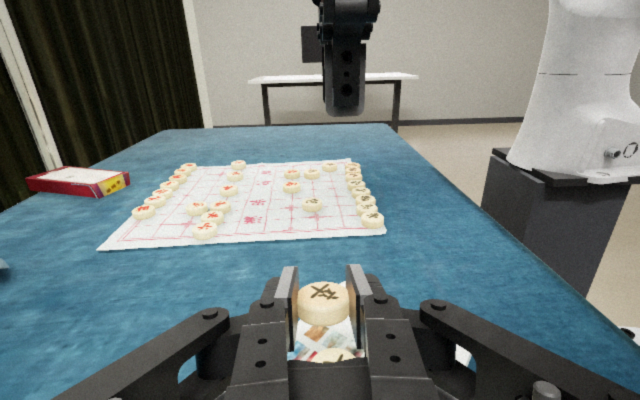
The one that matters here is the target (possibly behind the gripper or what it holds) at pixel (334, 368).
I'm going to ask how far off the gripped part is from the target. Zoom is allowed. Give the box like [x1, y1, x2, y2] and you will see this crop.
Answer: [230, 240, 390, 400]
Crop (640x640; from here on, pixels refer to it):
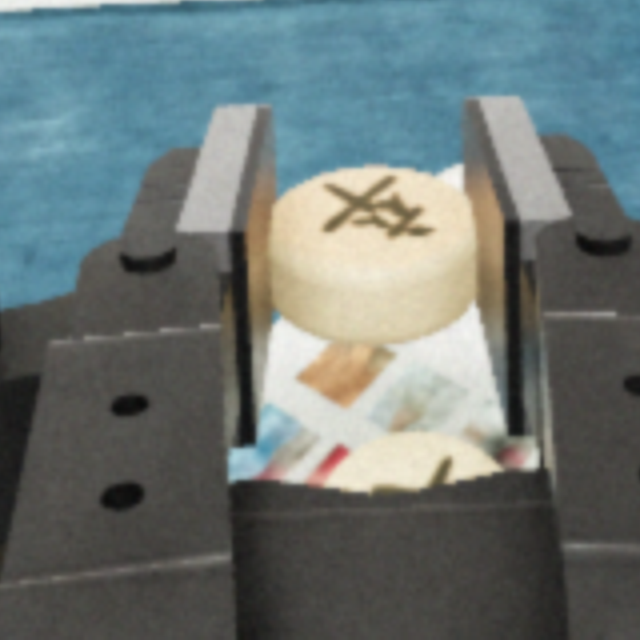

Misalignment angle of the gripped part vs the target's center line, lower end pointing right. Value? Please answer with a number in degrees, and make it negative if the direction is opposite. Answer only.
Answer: +1

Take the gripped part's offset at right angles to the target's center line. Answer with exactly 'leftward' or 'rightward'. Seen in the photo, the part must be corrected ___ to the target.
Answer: rightward

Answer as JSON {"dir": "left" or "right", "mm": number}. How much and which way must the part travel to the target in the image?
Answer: {"dir": "right", "mm": 4.9}

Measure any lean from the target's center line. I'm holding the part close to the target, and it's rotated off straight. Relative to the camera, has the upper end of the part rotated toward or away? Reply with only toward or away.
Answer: away

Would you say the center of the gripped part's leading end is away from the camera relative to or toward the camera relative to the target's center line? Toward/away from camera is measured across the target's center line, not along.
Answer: away

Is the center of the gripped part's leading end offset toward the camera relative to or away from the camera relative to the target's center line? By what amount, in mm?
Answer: away, 9.5 mm
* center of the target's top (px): [419, 512]
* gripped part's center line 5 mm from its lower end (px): [373, 249]
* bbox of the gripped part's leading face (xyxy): [267, 232, 481, 353]
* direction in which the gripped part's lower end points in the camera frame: [0.03, 0.97, 0.22]
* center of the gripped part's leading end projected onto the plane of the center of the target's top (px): [378, 445]
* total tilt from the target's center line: 11°
